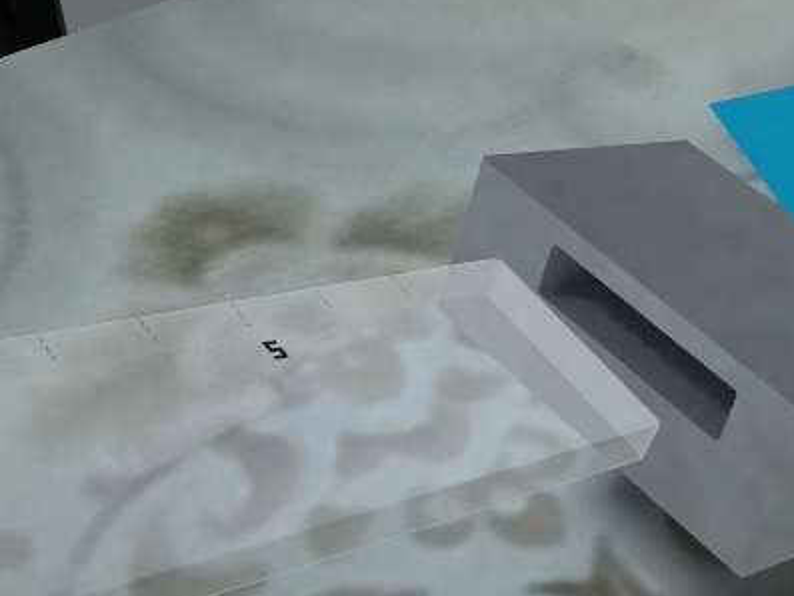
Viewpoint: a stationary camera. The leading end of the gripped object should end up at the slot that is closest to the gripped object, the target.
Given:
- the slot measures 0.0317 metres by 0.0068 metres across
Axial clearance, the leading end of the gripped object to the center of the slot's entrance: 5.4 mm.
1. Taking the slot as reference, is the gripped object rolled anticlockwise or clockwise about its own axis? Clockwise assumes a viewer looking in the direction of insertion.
clockwise
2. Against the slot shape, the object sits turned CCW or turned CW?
CW
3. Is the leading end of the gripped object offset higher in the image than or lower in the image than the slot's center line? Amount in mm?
lower, 0.3 mm
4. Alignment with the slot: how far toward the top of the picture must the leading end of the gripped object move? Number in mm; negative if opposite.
0.3
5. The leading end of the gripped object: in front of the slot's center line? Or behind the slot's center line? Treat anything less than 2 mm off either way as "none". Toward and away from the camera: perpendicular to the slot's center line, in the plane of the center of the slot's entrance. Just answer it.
behind
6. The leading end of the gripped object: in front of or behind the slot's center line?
behind
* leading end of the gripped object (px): (571, 354)
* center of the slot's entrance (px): (632, 339)
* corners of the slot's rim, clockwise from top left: (553, 242), (738, 391), (717, 443), (537, 291)
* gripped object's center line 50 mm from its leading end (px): (172, 448)
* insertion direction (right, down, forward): [0.64, -0.08, 0.77]
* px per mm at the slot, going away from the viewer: 6.2
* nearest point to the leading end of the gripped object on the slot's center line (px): (598, 346)
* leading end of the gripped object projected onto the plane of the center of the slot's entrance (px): (605, 347)
